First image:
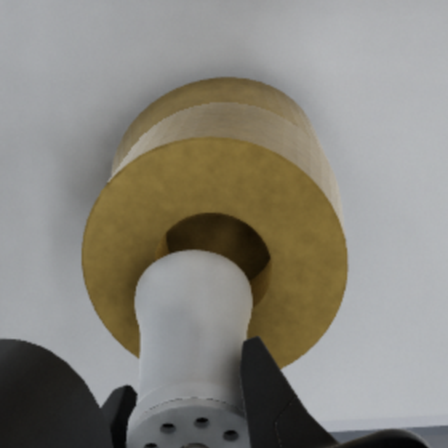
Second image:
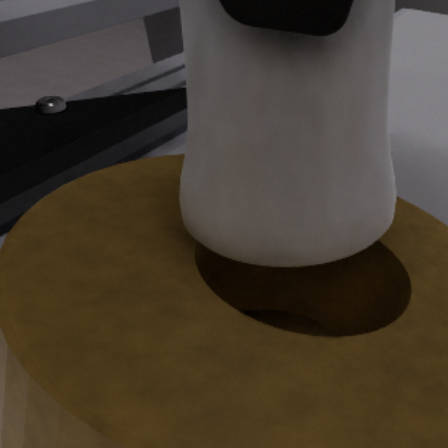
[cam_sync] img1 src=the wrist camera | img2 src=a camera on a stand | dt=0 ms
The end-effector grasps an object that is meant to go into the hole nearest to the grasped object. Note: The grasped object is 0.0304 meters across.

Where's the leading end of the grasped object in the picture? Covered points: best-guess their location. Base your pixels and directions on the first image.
(193, 294)
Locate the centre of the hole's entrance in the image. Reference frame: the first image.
(212, 268)
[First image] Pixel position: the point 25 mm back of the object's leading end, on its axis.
(193, 358)
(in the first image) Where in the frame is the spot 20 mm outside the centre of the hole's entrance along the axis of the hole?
(204, 301)
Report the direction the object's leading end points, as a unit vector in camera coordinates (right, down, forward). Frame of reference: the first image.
[-0.10, -0.66, 0.74]
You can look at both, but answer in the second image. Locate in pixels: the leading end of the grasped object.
(293, 213)
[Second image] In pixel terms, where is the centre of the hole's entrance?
(310, 263)
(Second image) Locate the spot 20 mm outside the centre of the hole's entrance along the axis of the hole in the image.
(349, 139)
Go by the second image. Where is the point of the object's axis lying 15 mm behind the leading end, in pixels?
(293, 119)
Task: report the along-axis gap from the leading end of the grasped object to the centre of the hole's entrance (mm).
3.7 mm
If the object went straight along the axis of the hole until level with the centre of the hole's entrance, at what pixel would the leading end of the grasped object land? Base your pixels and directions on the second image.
(287, 234)
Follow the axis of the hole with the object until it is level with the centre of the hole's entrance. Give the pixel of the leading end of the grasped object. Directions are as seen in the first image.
(195, 288)
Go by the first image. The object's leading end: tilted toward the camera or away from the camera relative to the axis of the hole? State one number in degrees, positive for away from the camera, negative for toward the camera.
-11
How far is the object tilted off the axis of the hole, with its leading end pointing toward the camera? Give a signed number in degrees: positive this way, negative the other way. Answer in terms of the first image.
+11
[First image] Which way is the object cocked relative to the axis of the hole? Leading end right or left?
left
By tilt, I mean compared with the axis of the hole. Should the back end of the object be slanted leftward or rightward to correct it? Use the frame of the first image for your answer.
It should be slanted leftward.
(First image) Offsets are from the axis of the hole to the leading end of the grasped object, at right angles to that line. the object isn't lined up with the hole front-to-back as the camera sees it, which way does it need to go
forward, toward the camera
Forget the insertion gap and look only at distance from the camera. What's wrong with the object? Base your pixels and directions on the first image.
Too far from the camera.
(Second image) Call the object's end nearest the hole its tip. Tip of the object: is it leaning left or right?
Right.
